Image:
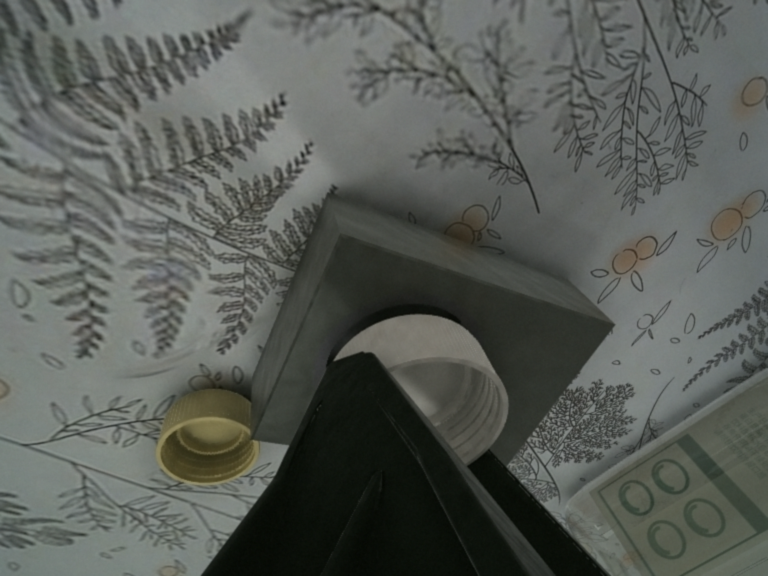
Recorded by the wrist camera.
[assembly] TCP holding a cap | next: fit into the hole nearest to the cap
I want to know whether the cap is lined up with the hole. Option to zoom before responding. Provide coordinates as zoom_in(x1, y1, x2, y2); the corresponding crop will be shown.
zoom_in(220, 190, 510, 480)
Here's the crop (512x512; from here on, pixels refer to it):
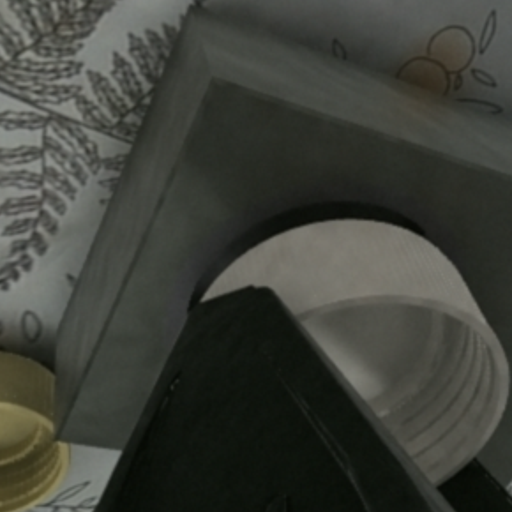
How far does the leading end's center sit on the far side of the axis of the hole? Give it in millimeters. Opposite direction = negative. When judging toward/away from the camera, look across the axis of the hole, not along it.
-4.8
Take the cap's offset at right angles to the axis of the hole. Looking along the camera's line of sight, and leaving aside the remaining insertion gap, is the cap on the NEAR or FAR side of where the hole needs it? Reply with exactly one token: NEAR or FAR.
NEAR
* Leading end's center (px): [327, 329]
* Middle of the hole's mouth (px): [320, 314]
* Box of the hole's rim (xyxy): [186, 201, 447, 411]
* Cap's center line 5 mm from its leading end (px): [335, 354]
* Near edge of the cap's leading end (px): [289, 225]
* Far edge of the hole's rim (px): [351, 400]
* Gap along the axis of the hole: 8.6 mm
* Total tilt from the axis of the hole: 2°
